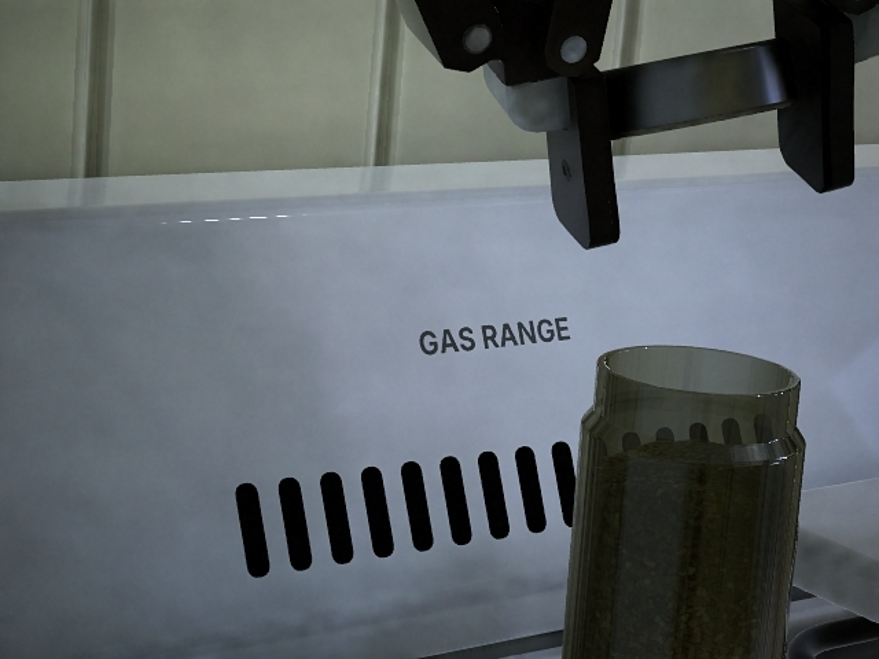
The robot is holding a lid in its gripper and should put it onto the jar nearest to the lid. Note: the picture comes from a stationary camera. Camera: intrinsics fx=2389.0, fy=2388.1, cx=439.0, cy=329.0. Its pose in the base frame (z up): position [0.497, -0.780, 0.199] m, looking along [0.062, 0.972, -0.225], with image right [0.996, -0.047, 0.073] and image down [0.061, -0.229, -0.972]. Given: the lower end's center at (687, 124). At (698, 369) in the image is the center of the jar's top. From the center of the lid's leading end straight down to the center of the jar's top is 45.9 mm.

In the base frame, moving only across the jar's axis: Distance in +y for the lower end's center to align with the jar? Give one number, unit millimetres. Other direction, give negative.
-19.1
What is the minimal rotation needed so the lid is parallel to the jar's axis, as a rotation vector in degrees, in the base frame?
[8, 15, 0]
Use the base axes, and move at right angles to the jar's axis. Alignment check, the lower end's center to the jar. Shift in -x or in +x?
+x
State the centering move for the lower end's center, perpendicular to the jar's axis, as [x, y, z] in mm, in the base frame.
[3.9, -19.1, 0.0]
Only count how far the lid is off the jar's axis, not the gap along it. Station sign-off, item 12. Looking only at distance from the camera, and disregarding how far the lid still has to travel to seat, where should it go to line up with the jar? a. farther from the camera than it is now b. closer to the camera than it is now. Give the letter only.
b
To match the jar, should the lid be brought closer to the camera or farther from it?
Closer
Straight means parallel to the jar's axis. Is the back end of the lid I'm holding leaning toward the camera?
No.
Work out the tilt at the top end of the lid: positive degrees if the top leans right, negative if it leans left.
-16°
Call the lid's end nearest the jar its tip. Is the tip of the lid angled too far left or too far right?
Too far right
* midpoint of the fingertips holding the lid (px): (703, 210)
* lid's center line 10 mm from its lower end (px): (678, 75)
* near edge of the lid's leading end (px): (683, 128)
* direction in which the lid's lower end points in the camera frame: [0.19, 0.98, 0.09]
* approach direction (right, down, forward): [-0.07, 0.97, 0.23]
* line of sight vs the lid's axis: 89°
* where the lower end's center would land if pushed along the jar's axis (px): (666, 345)
